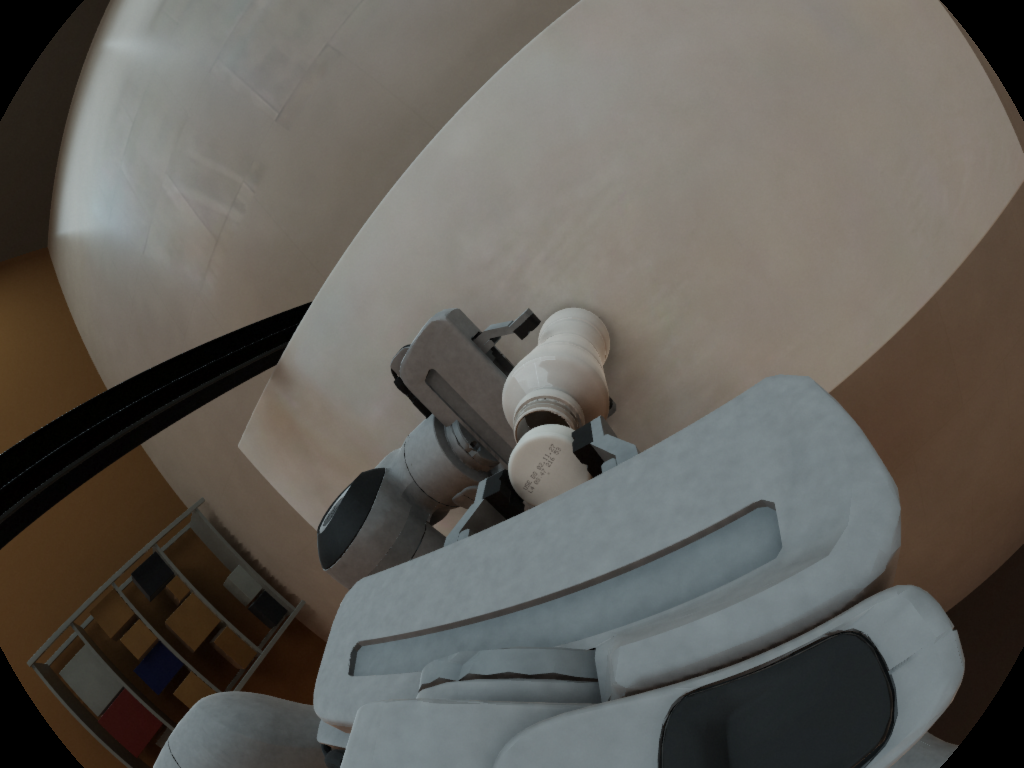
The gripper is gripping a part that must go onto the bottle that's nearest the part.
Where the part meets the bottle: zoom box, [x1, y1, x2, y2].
[490, 360, 680, 550]
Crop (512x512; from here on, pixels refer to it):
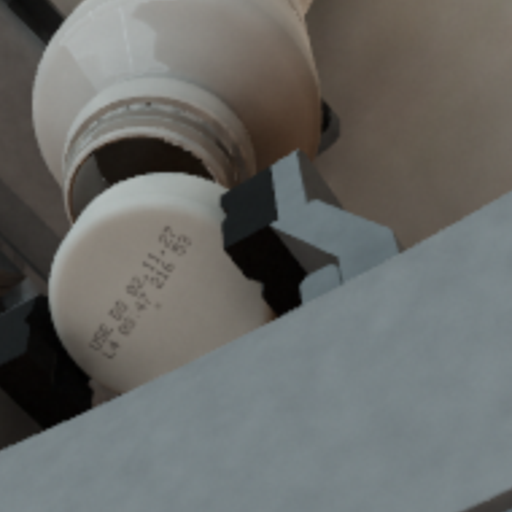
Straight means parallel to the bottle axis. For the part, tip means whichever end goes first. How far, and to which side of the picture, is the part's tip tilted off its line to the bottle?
4° to the right
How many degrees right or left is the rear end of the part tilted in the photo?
4° left.
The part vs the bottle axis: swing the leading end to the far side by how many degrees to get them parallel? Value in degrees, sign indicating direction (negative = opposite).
-10
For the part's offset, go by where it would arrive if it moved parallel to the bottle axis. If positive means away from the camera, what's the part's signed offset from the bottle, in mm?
-3.0 mm
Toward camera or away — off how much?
3.0 mm toward the camera.
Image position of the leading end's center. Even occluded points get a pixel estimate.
(172, 277)
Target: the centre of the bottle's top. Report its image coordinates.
(146, 207)
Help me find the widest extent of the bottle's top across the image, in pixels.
170
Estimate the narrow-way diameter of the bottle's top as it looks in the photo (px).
144
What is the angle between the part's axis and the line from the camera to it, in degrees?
25
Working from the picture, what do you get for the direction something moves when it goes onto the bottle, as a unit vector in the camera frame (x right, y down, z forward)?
[0.23, -0.38, 0.89]
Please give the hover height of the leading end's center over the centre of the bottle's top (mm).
24.8
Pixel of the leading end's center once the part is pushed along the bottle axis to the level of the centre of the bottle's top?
(190, 206)
